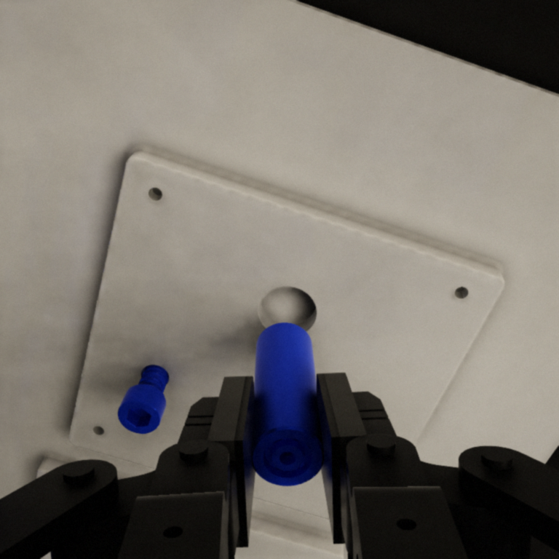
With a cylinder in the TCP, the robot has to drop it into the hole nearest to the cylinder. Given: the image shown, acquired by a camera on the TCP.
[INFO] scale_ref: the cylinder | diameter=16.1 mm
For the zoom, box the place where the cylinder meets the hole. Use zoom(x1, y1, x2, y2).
zoom(160, 270, 440, 550)
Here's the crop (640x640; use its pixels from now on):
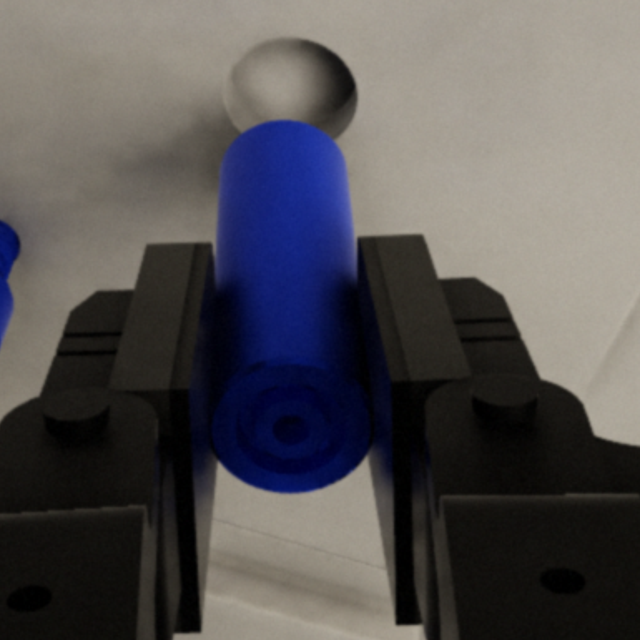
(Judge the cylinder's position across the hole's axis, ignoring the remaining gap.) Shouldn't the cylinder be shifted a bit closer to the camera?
Yes
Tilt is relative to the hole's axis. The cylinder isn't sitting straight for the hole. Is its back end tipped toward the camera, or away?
Toward
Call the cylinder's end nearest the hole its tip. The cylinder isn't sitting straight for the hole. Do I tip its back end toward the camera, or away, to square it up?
Away
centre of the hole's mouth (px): (290, 96)
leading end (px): (283, 175)
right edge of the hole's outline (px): (356, 105)
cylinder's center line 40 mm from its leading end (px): (289, 370)
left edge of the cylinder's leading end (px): (219, 169)
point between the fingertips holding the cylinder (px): (289, 354)
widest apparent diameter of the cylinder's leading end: 128 px
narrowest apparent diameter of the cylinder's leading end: 112 px
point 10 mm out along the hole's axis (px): (284, 138)
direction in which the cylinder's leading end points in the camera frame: [-0.01, -0.39, 0.92]
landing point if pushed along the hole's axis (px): (288, 132)
